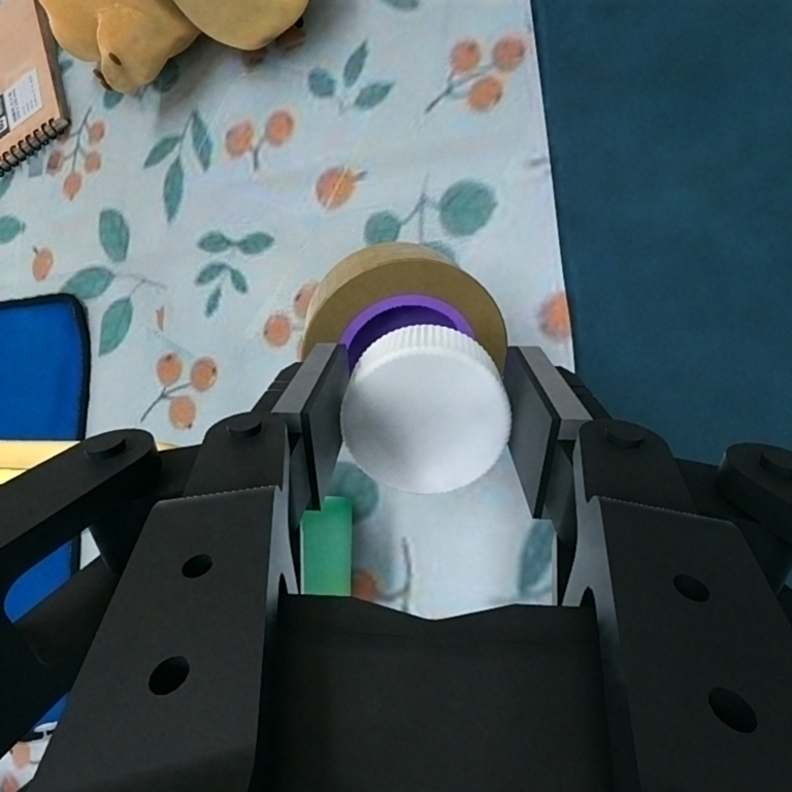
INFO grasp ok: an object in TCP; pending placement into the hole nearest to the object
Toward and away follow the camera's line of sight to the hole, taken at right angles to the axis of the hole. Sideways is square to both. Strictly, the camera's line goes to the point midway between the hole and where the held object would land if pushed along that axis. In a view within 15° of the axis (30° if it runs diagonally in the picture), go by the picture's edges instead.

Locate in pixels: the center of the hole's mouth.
x=407, y=366

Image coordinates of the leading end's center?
x=424, y=398

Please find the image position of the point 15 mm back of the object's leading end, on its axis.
x=424, y=426

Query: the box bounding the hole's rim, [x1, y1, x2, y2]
[345, 305, 468, 418]

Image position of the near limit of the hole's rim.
x=385, y=310

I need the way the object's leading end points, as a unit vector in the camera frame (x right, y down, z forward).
[0.06, -0.44, 0.90]

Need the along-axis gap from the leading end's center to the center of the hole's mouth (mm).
27.9 mm

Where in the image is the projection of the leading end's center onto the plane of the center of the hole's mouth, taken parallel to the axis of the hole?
x=407, y=355

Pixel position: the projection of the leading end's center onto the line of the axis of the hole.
x=424, y=409

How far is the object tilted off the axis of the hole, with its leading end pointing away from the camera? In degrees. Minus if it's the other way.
+7

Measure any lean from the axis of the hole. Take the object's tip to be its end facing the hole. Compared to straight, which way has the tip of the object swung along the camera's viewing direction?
Away from the camera

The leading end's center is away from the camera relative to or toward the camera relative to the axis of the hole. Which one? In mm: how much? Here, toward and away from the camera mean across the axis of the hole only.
toward, 3.5 mm

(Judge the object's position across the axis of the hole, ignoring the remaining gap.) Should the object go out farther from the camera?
Yes

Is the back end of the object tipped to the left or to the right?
left

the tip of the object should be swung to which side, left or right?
left
